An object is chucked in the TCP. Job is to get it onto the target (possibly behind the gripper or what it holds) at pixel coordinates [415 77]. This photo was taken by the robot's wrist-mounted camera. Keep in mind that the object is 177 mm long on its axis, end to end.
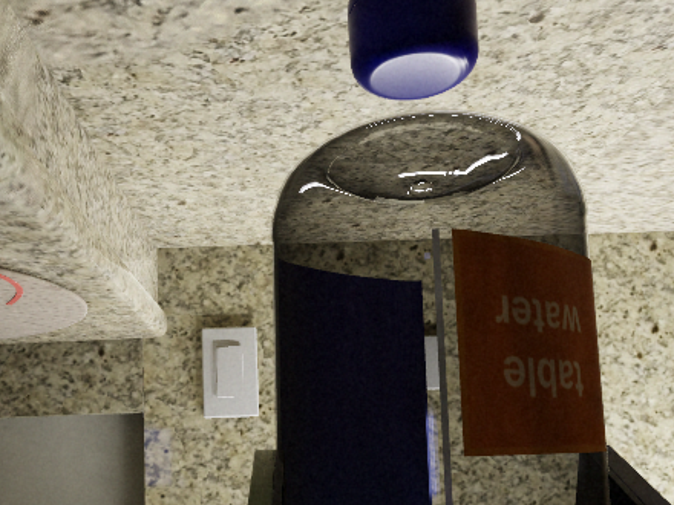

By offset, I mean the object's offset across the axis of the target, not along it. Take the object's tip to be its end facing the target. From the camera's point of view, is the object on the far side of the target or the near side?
The near side
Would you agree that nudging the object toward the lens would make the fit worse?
Yes
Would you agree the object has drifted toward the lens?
Yes
